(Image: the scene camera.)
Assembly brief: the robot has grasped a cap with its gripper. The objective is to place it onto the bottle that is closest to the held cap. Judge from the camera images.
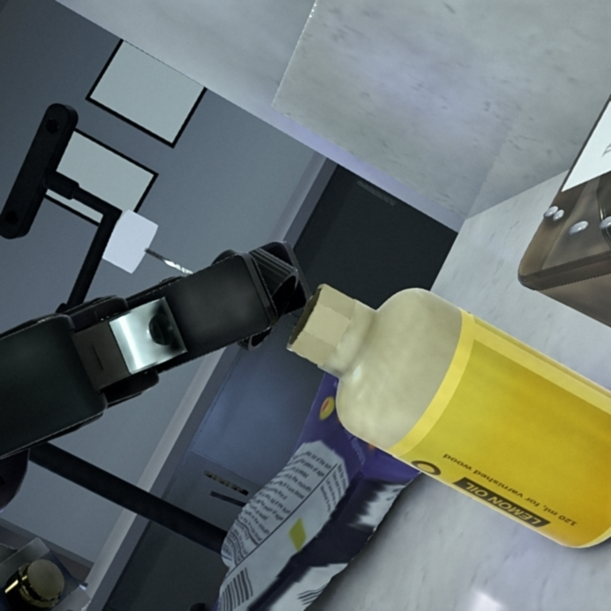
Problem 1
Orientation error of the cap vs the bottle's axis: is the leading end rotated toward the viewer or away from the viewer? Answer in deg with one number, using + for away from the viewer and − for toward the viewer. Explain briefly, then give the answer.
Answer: If it were straight, the cap would be seen about 85° from end-on
It's seen about 102° from end-on
Its back end leans 102 - 85 = 17° away from the viewer, so its leading end points toward the viewer
Answer: -17
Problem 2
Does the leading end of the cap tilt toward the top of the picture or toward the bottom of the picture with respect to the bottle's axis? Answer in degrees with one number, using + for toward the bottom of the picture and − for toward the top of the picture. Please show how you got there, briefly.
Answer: Leading end at (274, 311)
10 mm back along its center line: (245, 293)
If it were straight, that would be at (243, 294)
The difference has a component of 1.4 px toward the top of the picture
At about 3.49 px/mm, that's 1.4 / 3.49 = 0.4 mm
Its back end leans asin(0.4 / 10) = 2° that way, so its leading end points toward the bottom of the picture
Answer: 2
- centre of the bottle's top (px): (305, 316)
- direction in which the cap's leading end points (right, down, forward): [0.85, 0.50, -0.18]
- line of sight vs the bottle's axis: 83 deg
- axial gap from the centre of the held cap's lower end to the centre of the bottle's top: 8.0 mm
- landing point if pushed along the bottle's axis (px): (298, 324)
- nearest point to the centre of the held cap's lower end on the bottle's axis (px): (280, 302)
